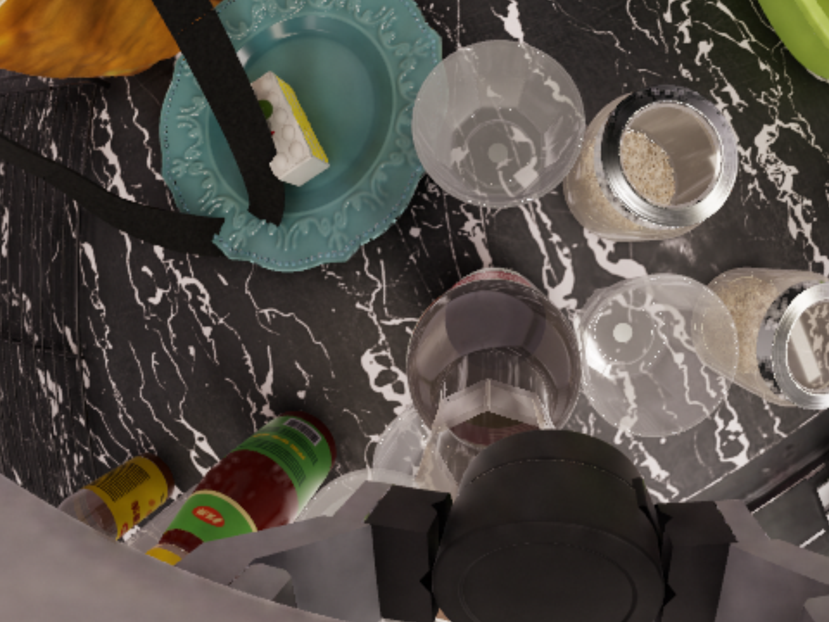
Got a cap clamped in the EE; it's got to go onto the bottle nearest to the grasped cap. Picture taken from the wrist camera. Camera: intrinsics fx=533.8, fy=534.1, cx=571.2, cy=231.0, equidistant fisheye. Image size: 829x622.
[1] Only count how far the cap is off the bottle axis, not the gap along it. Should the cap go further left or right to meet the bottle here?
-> left

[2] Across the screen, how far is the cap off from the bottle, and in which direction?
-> 10.1 mm to the right

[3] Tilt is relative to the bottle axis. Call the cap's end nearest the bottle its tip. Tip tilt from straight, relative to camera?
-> 12.3° toward the camera.

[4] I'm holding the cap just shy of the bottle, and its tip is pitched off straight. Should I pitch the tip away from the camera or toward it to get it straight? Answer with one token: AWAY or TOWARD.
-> AWAY

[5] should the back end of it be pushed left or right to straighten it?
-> right

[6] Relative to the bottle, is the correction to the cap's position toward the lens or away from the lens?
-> Toward the lens
